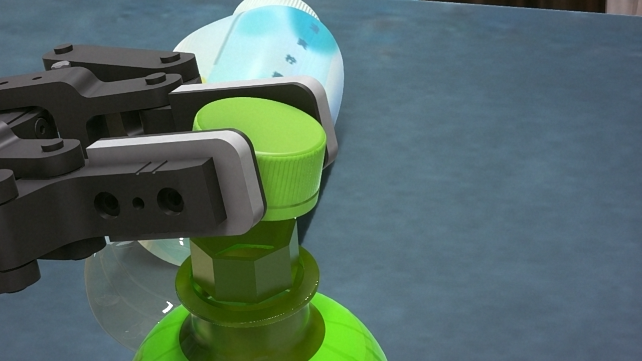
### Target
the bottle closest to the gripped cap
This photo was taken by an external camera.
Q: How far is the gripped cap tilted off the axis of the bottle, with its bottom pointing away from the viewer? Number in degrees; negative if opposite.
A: -7
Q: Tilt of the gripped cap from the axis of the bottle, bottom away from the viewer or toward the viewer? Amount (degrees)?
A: 7 degrees toward
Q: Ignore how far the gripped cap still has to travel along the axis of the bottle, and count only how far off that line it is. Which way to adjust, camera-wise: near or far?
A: Far.
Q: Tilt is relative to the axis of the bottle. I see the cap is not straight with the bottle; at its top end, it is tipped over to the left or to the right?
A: It is tipped to the right.
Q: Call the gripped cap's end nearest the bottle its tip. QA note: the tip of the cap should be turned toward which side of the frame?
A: Right
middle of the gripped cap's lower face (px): (250, 188)
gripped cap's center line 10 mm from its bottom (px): (257, 148)
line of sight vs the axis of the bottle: 54 degrees
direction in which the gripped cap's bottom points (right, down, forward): [-0.16, 0.88, 0.45]
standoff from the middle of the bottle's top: 14.1 mm
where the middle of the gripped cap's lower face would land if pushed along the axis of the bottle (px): (255, 238)
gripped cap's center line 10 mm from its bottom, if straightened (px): (247, 151)
